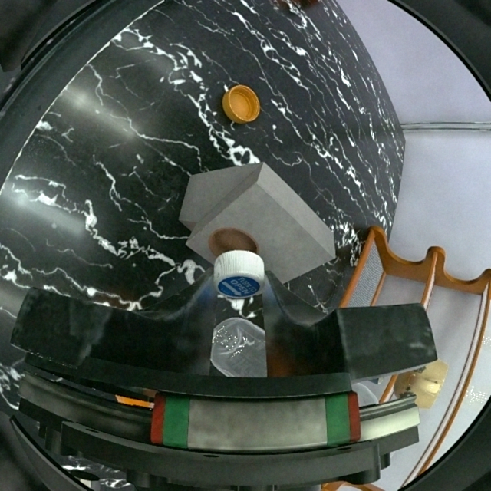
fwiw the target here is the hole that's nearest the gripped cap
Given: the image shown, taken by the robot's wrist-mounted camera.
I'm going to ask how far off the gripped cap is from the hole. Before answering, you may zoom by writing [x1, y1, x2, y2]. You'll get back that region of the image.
[160, 180, 290, 310]
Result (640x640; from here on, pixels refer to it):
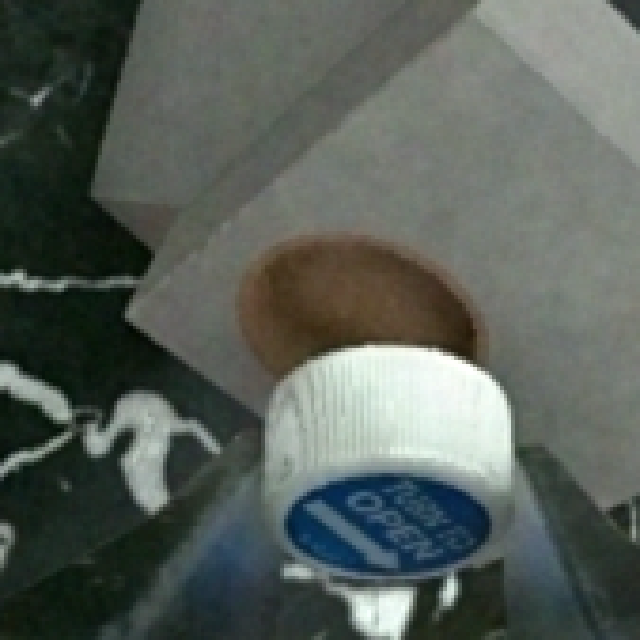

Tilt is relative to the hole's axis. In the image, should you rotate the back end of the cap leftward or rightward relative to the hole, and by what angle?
Leftward, 13°

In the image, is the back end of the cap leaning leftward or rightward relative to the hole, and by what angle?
Rightward, 13°

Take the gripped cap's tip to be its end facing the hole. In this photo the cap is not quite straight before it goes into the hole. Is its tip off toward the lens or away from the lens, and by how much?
Toward the lens, 4°

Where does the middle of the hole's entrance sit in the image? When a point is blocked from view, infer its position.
(360, 333)

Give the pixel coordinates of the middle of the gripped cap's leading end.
(388, 418)

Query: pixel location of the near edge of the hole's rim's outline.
(384, 248)

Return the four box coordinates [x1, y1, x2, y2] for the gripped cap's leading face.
[267, 343, 509, 482]

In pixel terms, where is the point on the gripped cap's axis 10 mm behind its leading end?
(388, 487)

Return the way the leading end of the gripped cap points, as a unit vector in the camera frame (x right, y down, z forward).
[-0.01, -0.77, 0.63]

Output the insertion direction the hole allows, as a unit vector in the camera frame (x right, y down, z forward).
[0.20, -0.68, 0.70]

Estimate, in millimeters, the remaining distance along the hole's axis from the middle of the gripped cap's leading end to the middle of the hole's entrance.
11.8 mm

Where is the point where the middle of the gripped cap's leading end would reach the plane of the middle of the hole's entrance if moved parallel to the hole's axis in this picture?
(407, 352)
